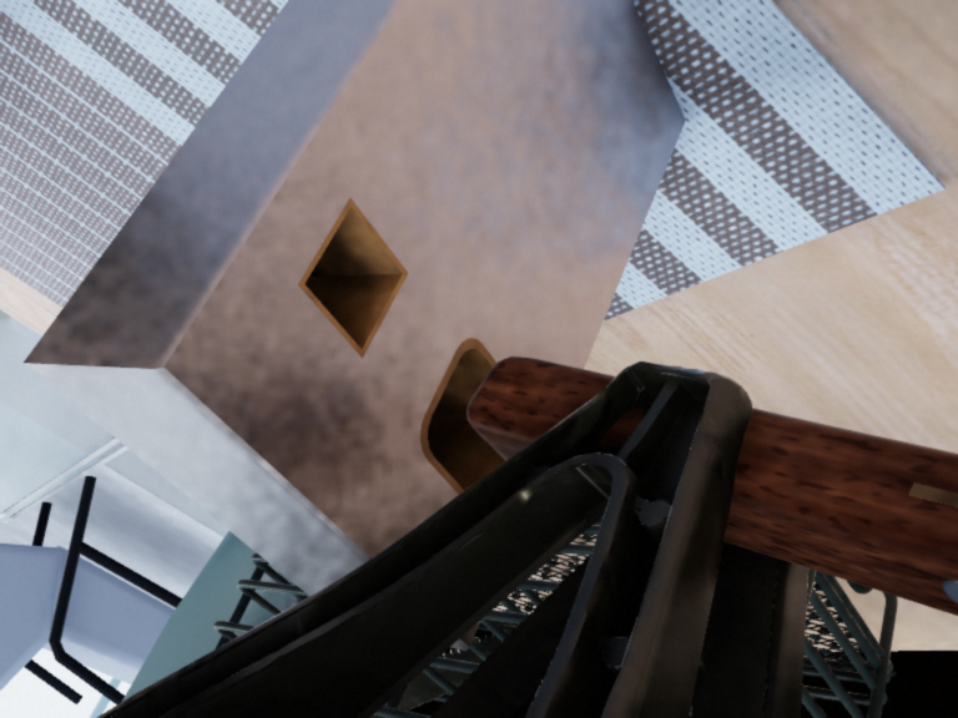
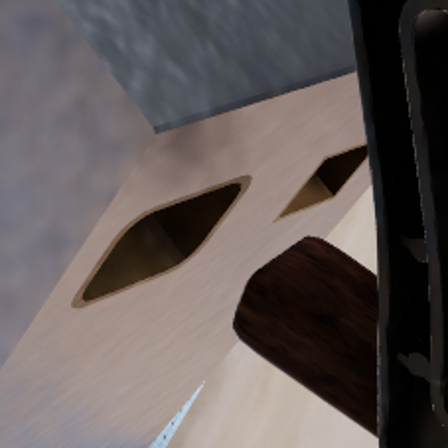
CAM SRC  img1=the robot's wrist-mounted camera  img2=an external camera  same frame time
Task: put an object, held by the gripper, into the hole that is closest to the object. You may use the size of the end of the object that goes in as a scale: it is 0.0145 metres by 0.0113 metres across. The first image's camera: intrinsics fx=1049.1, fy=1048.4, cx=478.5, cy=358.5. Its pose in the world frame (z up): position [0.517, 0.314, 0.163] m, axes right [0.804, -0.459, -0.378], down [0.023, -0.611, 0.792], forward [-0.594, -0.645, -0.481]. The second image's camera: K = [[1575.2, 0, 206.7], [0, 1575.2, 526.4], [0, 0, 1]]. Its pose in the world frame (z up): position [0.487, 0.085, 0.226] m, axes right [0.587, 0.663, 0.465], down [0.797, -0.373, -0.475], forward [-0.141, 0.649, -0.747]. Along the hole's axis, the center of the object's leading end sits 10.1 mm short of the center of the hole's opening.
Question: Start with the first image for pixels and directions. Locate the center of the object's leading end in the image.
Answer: x=509, y=413
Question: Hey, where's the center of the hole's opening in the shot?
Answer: x=480, y=430
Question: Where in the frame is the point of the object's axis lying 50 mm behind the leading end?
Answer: x=862, y=511
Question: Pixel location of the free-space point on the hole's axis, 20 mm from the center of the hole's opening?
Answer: x=607, y=440
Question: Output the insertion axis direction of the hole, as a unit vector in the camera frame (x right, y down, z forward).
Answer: [-0.80, -0.02, 0.59]
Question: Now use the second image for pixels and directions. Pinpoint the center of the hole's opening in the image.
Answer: x=162, y=242
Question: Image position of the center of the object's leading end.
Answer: x=266, y=278
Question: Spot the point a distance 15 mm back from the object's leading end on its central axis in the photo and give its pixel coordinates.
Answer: x=367, y=349
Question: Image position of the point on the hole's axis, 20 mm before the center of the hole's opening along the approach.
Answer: x=262, y=375
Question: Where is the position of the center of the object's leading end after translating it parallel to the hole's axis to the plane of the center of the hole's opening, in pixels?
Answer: x=216, y=213
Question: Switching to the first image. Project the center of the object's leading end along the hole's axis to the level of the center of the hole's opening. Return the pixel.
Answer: x=446, y=409
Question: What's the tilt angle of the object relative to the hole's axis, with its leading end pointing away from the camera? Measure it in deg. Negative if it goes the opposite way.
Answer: +15
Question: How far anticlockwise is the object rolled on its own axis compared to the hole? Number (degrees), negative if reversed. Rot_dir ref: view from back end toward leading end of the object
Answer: +1
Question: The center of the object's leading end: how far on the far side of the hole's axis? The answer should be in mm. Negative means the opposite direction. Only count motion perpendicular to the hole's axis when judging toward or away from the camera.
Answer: -8.1
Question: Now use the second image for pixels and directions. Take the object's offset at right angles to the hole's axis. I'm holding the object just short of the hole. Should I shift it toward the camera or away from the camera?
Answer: I should shift it toward the camera.
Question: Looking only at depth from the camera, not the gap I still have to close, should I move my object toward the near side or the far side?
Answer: Toward the near side.
